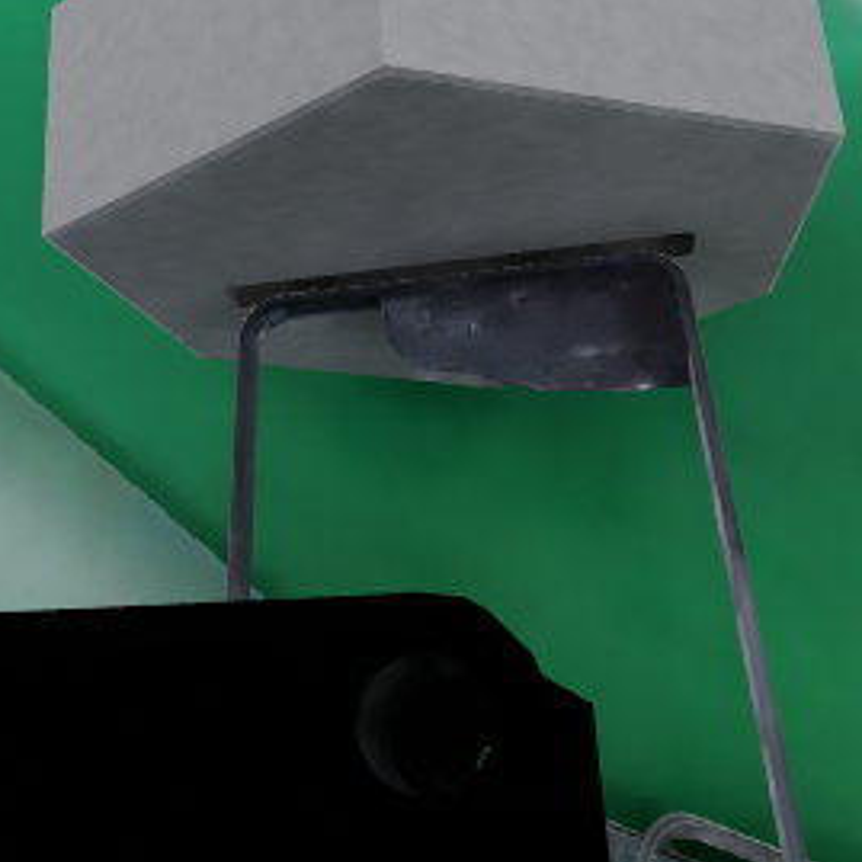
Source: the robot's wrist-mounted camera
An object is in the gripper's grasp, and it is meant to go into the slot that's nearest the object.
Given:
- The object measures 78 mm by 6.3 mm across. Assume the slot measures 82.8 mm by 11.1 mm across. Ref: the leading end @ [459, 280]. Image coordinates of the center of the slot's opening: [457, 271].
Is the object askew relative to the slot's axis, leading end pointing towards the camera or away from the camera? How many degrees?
13 degrees away

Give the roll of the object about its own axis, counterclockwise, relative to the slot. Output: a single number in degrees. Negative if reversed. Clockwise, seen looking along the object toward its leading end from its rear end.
-1

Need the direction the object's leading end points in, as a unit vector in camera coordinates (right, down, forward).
[-0.06, -0.85, 0.52]

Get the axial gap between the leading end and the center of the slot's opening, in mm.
1.6

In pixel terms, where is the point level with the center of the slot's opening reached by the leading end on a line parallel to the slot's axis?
[458, 271]

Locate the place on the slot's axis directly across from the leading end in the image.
[458, 279]
